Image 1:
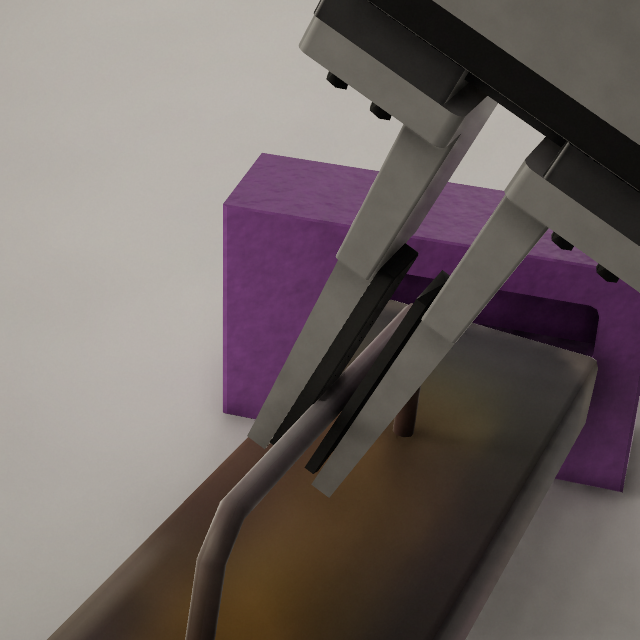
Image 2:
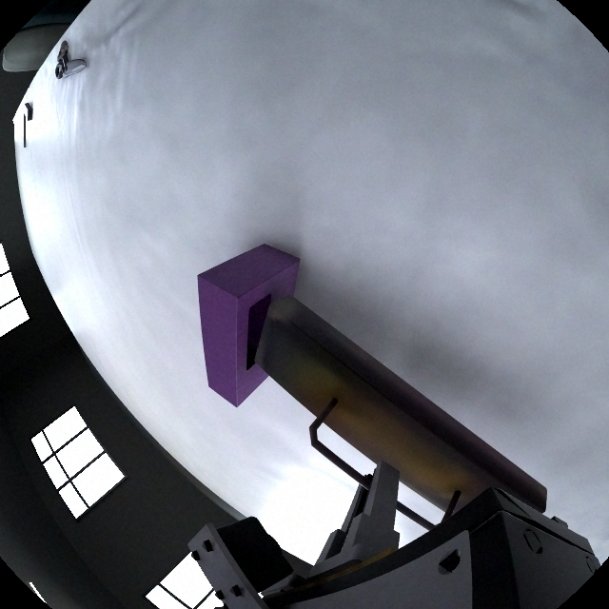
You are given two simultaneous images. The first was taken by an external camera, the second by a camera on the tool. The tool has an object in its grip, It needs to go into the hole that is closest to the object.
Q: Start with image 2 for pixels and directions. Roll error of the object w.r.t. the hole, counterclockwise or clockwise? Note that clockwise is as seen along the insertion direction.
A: Clockwise

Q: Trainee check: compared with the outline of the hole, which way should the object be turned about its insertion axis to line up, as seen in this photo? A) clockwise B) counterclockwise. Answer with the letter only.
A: B

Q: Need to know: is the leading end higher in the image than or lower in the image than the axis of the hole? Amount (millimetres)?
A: Higher, 7.5 mm

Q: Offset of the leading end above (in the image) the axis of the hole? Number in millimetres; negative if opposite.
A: 7.5

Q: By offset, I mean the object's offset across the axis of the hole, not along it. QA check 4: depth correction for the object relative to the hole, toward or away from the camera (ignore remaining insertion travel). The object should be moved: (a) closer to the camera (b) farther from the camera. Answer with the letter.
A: a
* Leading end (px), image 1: (484, 359)
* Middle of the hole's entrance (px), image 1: (477, 325)
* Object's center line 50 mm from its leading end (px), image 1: (421, 442)
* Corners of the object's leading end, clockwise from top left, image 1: (385, 295), (600, 357), (584, 425), (375, 362)
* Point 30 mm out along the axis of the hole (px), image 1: (453, 387)
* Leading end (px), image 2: (269, 329)
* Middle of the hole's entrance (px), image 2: (257, 334)
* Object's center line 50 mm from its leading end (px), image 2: (324, 375)
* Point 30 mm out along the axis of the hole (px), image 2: (293, 355)
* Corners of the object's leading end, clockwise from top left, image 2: (268, 302), (289, 292), (270, 349), (252, 361)
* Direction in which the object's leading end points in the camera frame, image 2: [-0.75, -0.56, 0.35]
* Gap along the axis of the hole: 4.9 mm
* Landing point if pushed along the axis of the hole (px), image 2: (264, 326)
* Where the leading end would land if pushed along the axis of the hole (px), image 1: (487, 350)
